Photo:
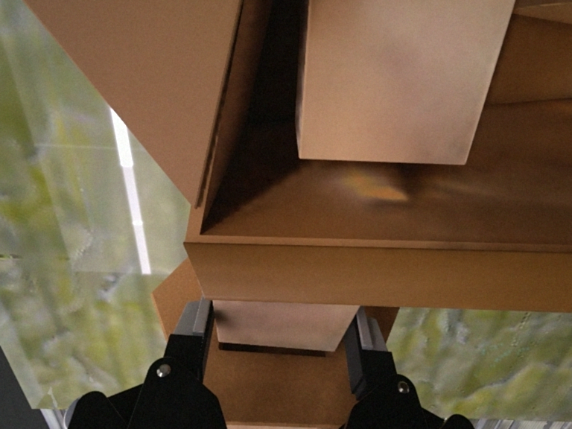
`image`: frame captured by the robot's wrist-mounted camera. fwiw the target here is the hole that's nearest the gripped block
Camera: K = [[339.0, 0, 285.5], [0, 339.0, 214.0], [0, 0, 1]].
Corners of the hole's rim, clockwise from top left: (232, 253), (325, 259), (333, 357), (217, 352)
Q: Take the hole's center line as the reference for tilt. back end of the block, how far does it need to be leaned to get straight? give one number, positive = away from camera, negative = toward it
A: +3°
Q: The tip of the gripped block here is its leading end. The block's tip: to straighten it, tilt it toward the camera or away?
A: Toward, by 3°.
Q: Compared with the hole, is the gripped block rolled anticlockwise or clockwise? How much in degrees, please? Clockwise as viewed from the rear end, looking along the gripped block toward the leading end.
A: 0°
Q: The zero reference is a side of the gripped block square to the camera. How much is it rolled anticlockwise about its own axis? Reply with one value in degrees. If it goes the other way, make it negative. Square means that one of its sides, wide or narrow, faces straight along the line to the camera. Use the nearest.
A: 9
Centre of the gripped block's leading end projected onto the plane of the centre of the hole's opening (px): (278, 300)
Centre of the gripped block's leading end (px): (279, 292)
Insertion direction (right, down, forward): [-0.09, 0.67, 0.73]
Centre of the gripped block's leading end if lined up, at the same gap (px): (279, 292)
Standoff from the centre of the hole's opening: 9 mm
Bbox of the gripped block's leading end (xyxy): [217, 243, 334, 351]
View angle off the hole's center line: 29°
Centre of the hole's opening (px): (277, 300)
